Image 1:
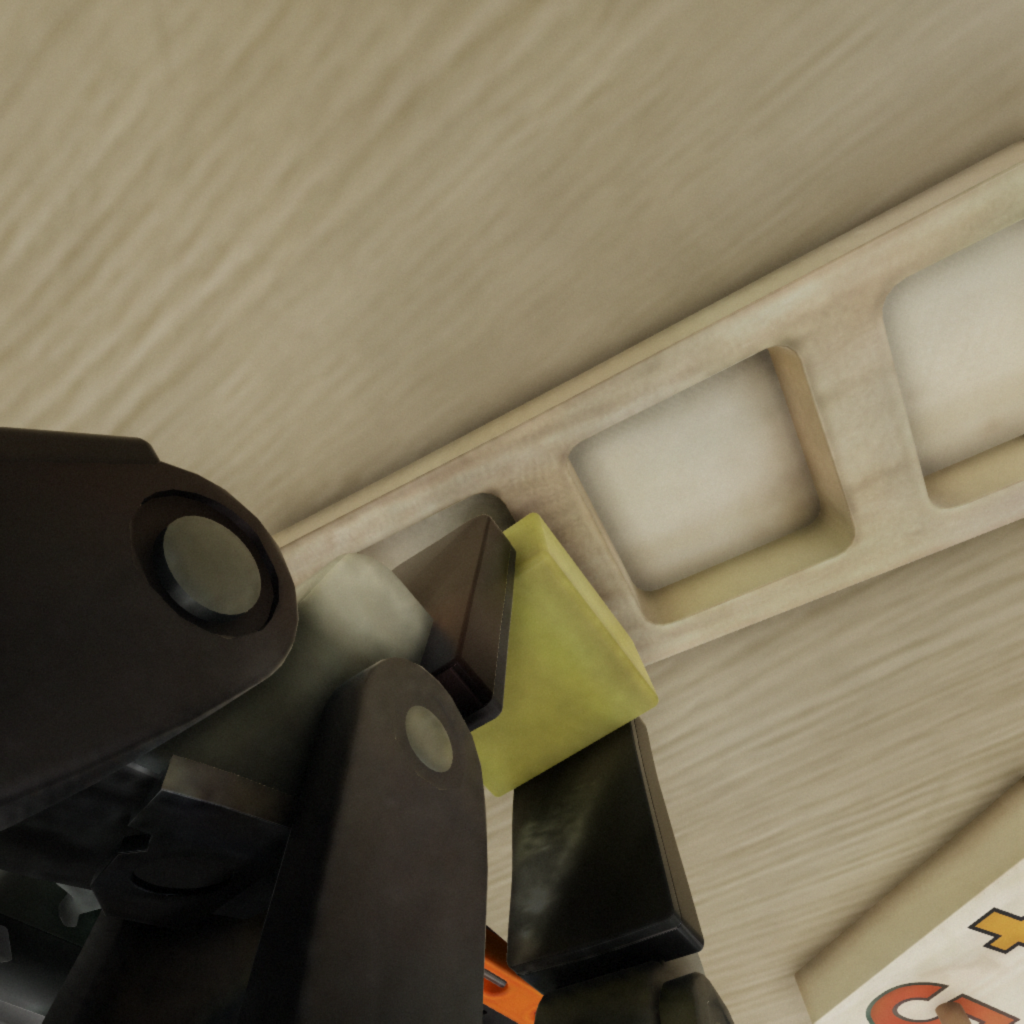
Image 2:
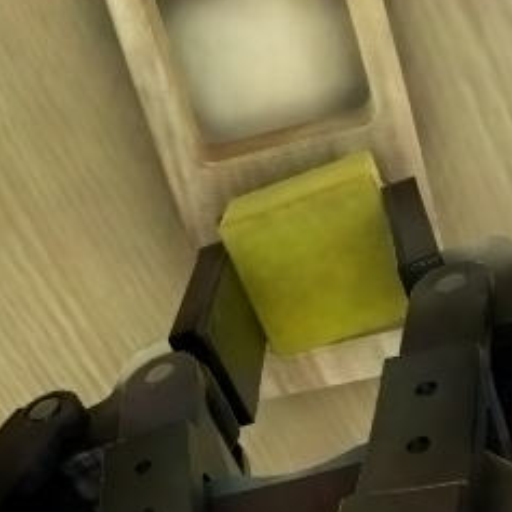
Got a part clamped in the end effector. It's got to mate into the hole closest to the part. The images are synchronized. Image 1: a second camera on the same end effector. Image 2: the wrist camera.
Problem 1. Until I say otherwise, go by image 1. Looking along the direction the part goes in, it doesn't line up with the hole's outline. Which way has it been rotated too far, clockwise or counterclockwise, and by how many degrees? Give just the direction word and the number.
counterclockwise 7

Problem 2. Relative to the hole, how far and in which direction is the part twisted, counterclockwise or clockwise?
It's twisted 7° counterclockwise.

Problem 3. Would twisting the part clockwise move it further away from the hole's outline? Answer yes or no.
No

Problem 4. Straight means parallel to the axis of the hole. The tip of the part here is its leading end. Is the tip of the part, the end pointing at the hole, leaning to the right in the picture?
No

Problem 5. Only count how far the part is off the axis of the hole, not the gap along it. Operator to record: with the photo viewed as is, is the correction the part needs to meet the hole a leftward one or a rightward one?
Leftward

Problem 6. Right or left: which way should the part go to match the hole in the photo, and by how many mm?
Left, 11 mm

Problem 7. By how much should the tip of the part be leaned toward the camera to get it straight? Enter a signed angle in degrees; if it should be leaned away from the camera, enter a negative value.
4°

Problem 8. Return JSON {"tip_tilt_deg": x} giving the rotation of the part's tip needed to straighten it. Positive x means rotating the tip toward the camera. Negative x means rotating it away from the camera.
{"tip_tilt_deg": 4}

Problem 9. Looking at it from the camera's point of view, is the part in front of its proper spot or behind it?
front
